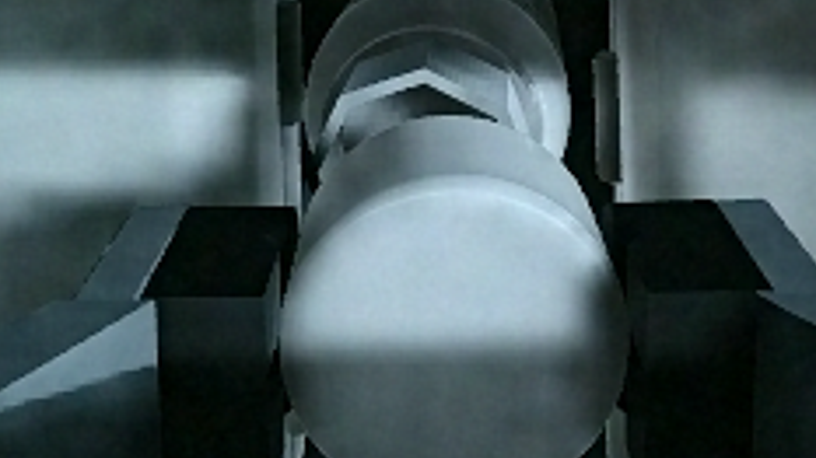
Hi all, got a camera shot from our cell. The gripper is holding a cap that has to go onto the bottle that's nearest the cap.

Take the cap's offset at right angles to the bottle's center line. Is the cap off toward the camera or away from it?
away

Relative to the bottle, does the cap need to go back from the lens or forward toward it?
Forward toward the lens, 5 mm.

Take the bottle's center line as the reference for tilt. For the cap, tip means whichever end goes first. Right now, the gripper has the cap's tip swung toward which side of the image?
Left

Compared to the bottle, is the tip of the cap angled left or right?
Left.

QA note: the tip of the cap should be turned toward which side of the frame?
Right

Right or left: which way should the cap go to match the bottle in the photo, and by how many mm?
Left, 4 mm

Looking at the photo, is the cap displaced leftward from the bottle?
No
